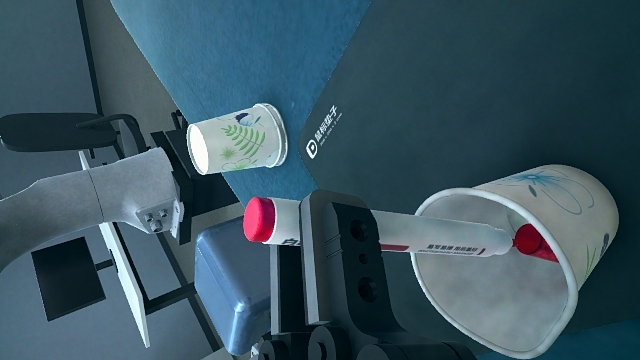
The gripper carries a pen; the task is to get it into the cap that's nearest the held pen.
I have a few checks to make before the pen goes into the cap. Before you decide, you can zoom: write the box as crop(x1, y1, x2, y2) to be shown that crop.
crop(460, 200, 560, 300)
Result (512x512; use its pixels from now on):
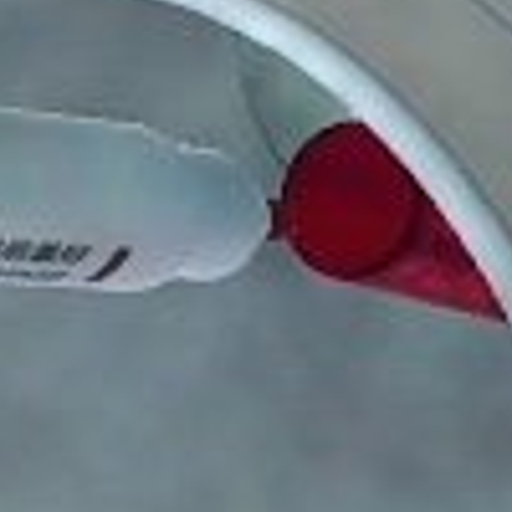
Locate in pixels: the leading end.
[282, 220]
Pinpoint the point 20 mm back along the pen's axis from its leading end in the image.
[154, 208]
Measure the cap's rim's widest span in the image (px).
142
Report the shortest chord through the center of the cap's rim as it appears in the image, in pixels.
125
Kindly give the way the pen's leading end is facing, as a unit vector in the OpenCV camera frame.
[0.84, 0.14, 0.52]
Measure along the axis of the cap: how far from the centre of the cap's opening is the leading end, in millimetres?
7.3 mm
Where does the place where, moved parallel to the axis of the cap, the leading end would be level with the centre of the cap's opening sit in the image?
[337, 235]
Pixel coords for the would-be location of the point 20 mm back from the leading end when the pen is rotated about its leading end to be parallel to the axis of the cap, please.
[121, 179]
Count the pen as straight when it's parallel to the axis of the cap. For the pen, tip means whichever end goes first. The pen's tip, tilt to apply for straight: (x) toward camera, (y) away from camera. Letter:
x
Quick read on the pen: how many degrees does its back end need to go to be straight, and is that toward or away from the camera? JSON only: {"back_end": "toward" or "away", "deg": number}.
{"back_end": "away", "deg": 11.8}
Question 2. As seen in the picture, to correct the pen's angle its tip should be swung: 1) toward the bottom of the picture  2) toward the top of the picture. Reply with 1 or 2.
1
